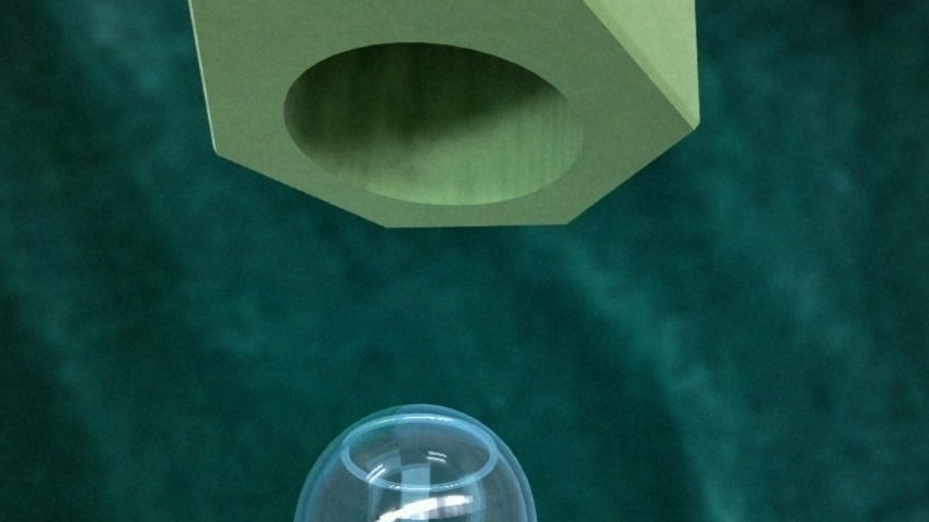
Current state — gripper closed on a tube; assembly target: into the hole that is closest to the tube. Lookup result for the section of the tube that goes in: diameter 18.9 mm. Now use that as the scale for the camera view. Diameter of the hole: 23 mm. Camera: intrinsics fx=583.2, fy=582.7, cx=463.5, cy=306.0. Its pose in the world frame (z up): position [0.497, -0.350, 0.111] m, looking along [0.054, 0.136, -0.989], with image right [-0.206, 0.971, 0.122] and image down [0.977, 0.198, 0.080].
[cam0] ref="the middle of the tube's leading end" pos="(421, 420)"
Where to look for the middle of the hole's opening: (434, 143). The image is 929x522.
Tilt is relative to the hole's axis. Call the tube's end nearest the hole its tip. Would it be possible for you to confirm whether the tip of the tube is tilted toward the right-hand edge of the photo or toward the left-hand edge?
It is tilted toward the left-hand edge.
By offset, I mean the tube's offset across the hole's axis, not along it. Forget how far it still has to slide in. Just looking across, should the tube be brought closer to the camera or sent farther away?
closer
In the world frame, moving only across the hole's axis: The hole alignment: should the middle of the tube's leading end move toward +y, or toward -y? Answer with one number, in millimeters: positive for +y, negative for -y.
-2.0
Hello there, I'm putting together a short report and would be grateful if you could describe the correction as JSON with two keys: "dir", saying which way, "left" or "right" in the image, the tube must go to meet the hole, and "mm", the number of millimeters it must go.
{"dir": "left", "mm": 0.8}
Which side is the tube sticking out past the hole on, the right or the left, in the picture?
right
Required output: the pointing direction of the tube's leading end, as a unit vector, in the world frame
[-0.69, -0.07, -0.72]
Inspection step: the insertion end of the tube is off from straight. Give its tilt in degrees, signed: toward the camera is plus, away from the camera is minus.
-27.3°
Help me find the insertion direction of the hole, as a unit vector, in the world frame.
[-0.94, -0.09, -0.32]
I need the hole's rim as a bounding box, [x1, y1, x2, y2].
[283, 42, 582, 204]
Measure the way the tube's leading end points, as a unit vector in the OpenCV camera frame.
[-0.01, -0.75, 0.66]
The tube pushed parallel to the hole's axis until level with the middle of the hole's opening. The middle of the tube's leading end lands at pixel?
(438, 206)
